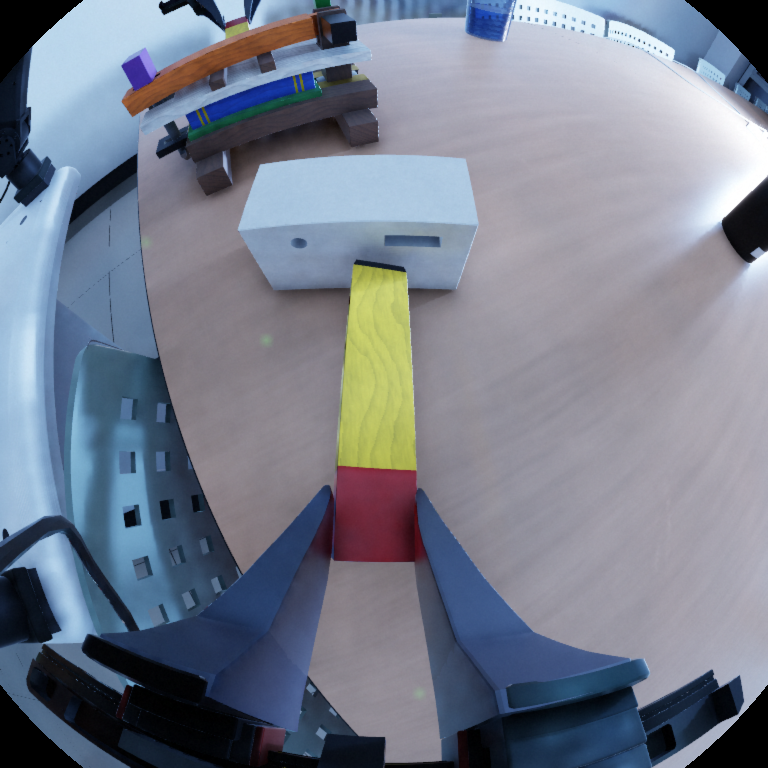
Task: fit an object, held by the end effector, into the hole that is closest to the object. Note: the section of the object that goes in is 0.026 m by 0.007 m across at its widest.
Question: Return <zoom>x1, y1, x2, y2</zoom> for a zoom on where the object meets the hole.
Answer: <zoom>230, 180, 500, 450</zoom>
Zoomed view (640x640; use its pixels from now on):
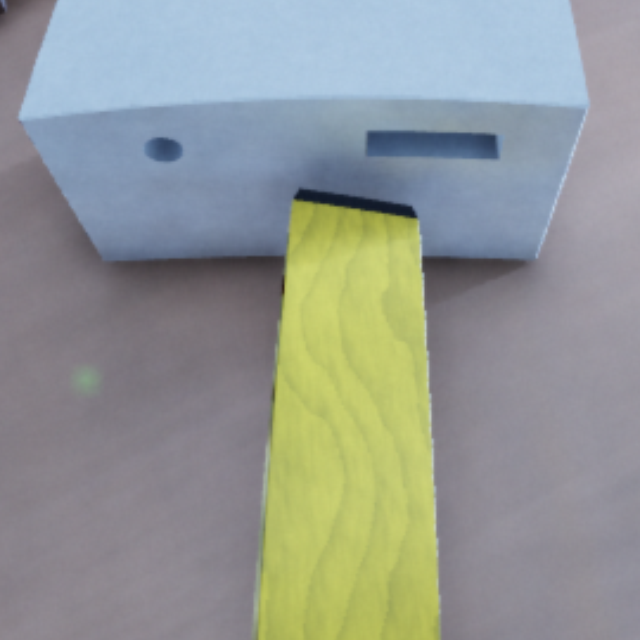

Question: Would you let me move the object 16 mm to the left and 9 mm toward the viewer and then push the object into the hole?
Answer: Not yet. That move goes the wrong way. Tilt the object's back end 13° away from the viewer, pivoting on its leading end. Roll it 12° anticlockwise, as seen from its back end. Shift the object 16 mm to the right and 9 mm toward the viewer. Then guide it straight in.
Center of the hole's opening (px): (434, 144)
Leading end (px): (355, 197)
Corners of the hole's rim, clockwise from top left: (365, 130), (504, 134), (499, 160), (365, 156)
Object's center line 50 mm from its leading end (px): (349, 399)
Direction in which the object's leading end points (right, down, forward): [0.02, -0.89, 0.45]
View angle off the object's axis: 43°
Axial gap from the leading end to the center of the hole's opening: 8 mm
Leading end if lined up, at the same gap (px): (435, 174)
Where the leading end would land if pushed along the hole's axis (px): (356, 169)
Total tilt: 13°
